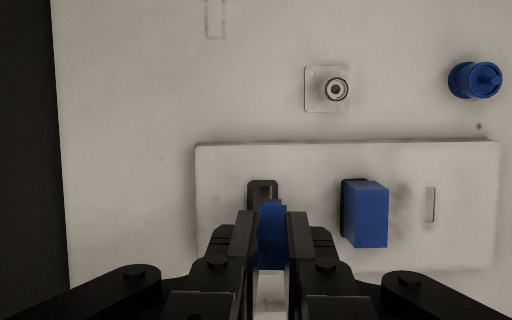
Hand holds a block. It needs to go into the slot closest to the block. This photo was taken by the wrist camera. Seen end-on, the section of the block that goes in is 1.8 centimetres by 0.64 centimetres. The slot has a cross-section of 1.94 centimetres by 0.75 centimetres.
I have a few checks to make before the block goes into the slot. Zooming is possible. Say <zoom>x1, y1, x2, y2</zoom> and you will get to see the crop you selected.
<zoom>190, 160, 310, 280</zoom>
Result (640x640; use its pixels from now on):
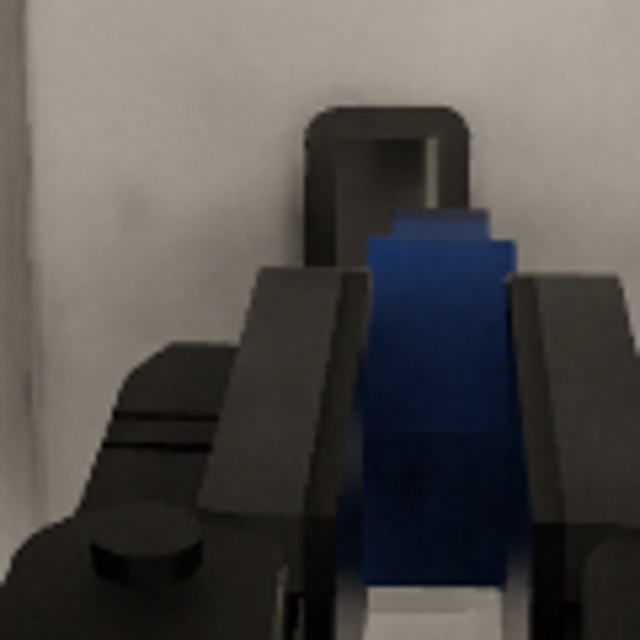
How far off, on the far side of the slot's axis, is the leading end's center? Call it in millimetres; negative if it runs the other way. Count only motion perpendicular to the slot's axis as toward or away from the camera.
2.6
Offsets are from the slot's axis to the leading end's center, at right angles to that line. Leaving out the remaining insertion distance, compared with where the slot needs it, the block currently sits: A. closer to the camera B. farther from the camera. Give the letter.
B
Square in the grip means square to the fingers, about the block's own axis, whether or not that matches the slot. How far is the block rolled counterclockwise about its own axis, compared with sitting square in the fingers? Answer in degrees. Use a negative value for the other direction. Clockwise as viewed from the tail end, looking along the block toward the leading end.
0
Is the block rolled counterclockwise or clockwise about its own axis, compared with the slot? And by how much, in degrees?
clockwise, 1°
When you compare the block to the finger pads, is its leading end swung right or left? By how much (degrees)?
0°
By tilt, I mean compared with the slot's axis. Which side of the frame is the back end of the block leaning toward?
Left
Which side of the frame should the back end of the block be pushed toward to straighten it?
Right
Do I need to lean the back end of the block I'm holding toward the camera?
Yes.
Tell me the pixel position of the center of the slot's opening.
(387,271)
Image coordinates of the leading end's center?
(438,334)
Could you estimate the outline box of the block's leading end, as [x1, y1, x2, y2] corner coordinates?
[389, 206, 488, 459]
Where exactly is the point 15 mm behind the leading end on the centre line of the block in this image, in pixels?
(436,426)
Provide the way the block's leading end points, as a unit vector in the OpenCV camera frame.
[0.04, -0.25, 0.97]
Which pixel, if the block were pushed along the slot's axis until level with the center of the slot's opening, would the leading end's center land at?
(425,296)
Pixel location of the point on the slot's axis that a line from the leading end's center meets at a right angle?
(399,307)
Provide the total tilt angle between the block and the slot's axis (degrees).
8°
